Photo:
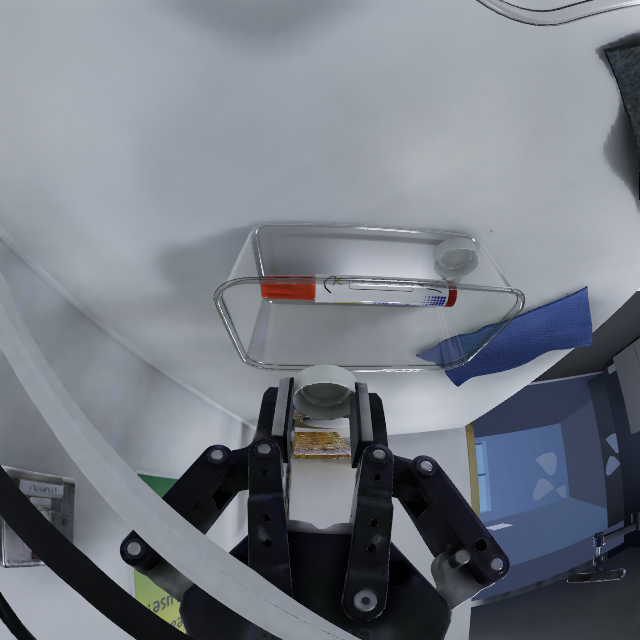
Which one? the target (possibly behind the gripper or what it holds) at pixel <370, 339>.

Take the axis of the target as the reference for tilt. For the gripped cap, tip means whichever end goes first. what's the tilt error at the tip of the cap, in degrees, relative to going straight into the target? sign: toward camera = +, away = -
-20°
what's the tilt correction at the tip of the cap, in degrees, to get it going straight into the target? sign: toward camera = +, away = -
+20°
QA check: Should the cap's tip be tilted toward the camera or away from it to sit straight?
The tip should be tilted 20° toward the camera.
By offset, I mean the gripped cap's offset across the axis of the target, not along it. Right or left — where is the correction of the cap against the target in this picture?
Right
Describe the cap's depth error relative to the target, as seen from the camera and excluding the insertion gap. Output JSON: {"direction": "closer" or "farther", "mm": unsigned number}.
{"direction": "closer", "mm": 16.1}
